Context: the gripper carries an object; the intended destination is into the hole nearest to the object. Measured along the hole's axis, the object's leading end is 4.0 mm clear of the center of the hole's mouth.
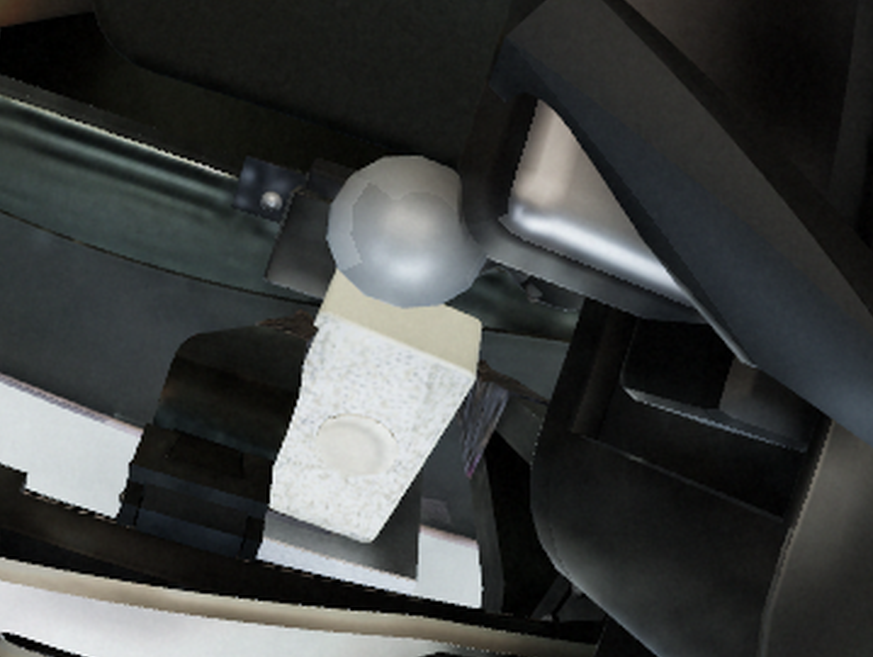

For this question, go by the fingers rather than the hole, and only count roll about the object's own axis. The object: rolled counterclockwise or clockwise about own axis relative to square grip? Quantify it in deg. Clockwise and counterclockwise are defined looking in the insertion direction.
8 degrees clockwise
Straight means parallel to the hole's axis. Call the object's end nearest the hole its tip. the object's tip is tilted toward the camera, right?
no
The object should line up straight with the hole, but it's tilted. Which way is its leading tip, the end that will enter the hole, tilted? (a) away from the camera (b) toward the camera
a
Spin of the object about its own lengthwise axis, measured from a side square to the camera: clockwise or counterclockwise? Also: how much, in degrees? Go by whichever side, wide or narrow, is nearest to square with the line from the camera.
5 degrees counterclockwise
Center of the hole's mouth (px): (278, 491)
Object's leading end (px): (319, 496)
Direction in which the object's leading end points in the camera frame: [-0.26, 0.80, 0.55]
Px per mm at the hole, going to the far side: 2.1
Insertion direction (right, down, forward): [-0.26, 0.90, 0.36]
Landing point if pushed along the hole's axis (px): (315, 507)
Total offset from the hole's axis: 12 mm
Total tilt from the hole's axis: 12 degrees
